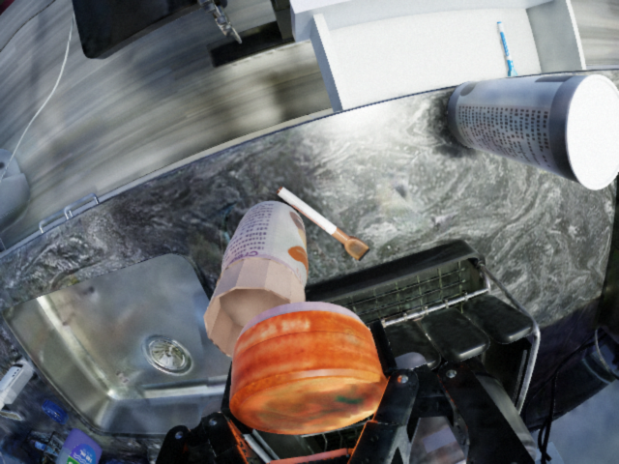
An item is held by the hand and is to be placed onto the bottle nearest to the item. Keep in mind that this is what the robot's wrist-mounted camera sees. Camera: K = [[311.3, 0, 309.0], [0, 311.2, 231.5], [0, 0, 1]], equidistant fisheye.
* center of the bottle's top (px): (253, 329)
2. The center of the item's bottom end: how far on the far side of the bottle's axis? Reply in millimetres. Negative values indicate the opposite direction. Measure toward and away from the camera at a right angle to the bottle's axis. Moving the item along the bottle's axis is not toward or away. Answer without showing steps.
-19
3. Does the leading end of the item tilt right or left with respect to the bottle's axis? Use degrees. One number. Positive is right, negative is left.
-7
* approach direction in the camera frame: [-0.03, -0.37, 0.93]
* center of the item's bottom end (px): (302, 343)
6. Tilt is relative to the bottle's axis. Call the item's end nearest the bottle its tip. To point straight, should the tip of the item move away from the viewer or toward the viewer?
away
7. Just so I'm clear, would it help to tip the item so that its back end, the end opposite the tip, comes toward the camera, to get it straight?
Yes
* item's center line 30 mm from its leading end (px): (309, 395)
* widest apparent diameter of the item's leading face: 128 px
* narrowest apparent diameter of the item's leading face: 72 px
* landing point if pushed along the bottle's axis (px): (302, 310)
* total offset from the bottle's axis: 34 mm
